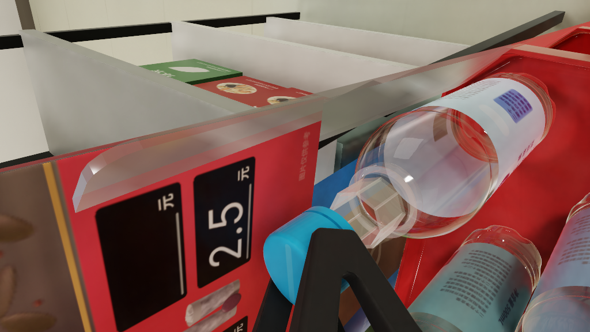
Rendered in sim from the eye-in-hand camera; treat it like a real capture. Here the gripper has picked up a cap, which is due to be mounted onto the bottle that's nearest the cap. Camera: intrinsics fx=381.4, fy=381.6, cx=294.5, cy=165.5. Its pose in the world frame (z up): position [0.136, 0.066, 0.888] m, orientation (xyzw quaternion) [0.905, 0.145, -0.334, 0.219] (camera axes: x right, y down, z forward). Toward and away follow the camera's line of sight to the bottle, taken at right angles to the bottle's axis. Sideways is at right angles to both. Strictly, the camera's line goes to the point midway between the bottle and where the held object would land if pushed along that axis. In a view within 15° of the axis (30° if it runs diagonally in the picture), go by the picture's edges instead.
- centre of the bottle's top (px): (354, 220)
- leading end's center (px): (331, 243)
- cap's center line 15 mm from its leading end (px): (302, 265)
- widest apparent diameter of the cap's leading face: 85 px
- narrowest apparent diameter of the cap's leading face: 49 px
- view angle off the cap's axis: 54°
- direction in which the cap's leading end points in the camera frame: [0.71, -0.36, 0.61]
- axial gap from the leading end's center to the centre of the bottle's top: 1.45 cm
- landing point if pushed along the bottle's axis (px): (354, 227)
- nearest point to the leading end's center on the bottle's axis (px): (331, 236)

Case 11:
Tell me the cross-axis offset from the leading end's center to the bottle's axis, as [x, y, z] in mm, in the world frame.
[-0.4, 3.0, 0.0]

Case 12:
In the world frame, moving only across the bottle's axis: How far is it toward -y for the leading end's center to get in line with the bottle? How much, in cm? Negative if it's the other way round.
-0.30

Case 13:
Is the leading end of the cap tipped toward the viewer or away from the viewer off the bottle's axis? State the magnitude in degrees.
6° toward

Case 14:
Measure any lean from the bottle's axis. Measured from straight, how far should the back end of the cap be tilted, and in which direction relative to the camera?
6°, toward the camera

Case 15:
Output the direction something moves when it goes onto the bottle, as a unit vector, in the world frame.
[0.00, 0.00, -1.00]

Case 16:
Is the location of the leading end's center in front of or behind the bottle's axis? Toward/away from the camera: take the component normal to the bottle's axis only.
behind

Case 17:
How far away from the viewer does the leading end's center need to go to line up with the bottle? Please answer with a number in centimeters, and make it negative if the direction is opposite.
-0.24
